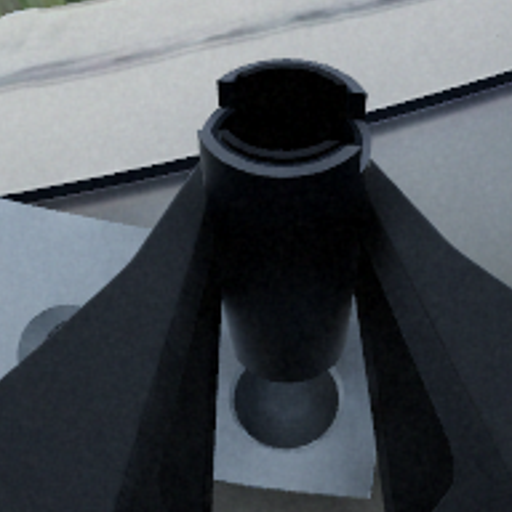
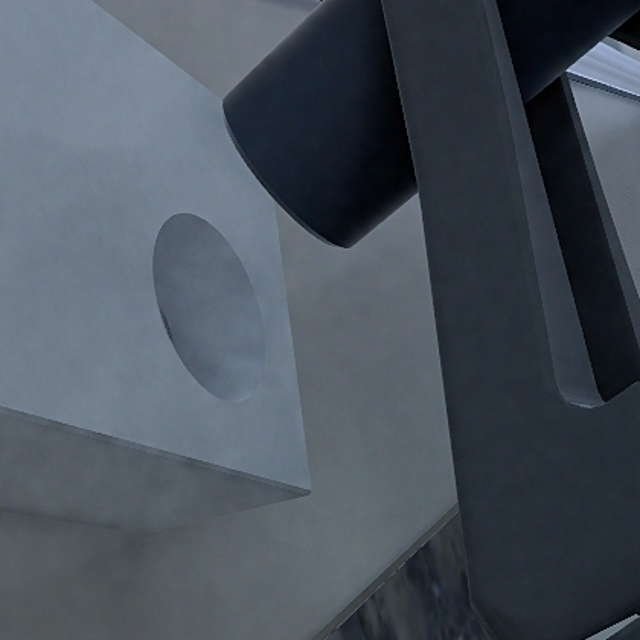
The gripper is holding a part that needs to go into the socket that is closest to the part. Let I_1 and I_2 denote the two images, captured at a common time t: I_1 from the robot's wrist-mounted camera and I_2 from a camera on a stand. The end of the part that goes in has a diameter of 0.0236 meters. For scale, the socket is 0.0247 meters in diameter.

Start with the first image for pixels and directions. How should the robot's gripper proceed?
Tilt the part's tail end 20° down in the image, pivoting on its leading end. Move the part 12.7 mm down in the image. Then guide it straight in.

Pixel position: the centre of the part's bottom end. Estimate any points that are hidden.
(288, 333)

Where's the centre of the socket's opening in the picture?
(286, 397)

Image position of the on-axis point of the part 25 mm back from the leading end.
(287, 265)

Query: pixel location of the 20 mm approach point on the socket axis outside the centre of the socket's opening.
(286, 392)

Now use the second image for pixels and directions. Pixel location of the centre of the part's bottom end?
(286, 175)

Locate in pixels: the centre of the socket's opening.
(212, 307)

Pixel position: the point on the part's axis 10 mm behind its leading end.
(349, 118)

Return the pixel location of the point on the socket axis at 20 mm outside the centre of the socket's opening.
(354, 255)

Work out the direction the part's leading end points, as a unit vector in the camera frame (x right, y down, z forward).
[-0.70, 0.55, 0.45]

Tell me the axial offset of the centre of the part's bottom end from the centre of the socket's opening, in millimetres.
13.3

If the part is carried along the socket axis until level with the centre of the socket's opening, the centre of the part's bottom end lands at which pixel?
(196, 213)

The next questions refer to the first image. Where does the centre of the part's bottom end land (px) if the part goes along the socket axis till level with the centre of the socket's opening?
(288, 341)

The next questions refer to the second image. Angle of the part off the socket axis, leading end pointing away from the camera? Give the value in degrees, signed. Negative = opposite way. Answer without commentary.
-7

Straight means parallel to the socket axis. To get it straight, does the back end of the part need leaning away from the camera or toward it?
Toward the camera
